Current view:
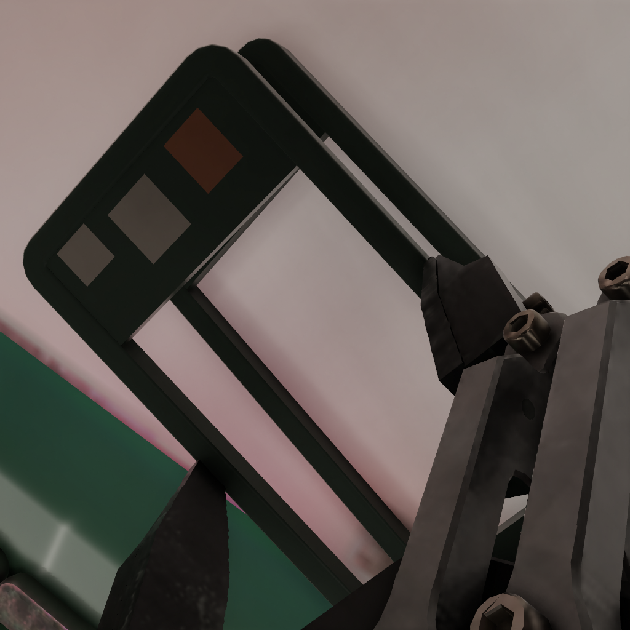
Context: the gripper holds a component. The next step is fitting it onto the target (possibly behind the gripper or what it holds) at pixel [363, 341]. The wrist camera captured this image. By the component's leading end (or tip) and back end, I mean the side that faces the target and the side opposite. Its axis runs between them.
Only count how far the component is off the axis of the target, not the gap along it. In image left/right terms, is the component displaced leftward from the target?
No

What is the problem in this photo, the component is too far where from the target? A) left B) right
B

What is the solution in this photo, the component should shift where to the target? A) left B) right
A

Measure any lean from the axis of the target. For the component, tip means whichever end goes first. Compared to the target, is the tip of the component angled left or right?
Left.

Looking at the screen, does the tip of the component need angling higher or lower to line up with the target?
Lower

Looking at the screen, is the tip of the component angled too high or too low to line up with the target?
Too high

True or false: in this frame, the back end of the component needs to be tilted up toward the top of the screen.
True

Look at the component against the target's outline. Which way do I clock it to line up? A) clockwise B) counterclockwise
B

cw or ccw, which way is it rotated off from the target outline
cw

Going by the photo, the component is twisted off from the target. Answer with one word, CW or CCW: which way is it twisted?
CW

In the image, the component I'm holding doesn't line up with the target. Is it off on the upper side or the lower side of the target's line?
lower

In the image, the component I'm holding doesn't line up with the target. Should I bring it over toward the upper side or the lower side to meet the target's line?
upper

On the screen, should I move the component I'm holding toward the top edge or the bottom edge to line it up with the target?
top
